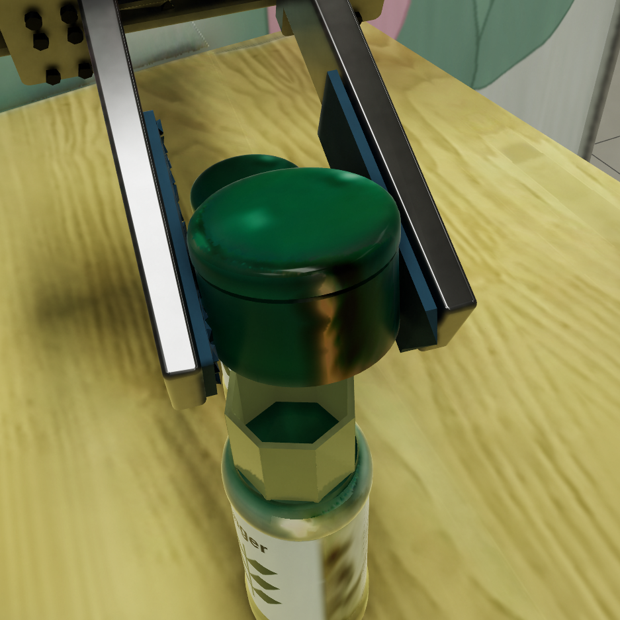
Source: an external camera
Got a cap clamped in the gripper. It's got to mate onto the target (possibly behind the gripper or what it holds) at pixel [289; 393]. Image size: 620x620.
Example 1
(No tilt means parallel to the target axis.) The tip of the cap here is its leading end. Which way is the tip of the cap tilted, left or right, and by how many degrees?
Right, 2 degrees

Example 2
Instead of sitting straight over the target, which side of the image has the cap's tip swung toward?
Right

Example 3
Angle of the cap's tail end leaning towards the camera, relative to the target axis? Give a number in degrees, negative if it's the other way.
-9

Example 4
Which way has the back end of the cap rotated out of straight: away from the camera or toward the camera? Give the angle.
Away from the camera, 9°

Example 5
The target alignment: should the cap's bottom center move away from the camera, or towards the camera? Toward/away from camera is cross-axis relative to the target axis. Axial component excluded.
Away
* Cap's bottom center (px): (302, 321)
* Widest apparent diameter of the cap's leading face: 191 px
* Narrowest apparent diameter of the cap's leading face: 121 px
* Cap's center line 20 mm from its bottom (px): (291, 227)
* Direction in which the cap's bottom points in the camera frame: [0.14, 0.85, 0.51]
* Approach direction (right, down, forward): [0.11, 0.76, 0.64]
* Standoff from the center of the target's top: 27.1 mm
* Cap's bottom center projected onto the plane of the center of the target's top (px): (307, 411)
